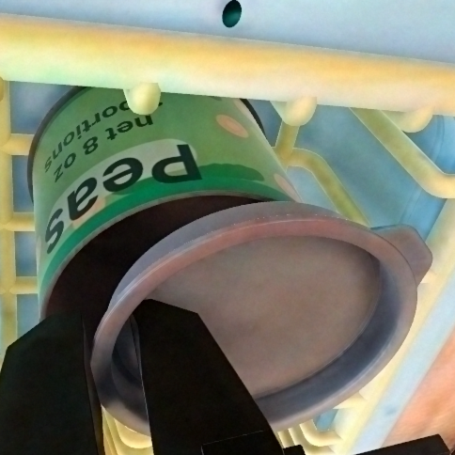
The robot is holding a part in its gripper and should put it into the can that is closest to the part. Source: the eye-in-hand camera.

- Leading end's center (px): (247, 313)
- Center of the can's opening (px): (195, 313)
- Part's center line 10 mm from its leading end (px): (260, 350)
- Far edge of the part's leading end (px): (269, 388)
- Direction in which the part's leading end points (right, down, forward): [-0.25, -0.68, 0.69]
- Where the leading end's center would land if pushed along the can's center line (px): (240, 296)

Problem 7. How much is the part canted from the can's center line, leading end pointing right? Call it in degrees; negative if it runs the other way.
1

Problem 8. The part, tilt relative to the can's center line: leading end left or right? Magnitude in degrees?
1 degree right

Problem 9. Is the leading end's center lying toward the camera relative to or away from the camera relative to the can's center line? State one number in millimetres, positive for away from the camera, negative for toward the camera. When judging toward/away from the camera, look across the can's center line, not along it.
-0.3

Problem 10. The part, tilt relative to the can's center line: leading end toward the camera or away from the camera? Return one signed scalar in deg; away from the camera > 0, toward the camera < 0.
-1
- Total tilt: 1 degree
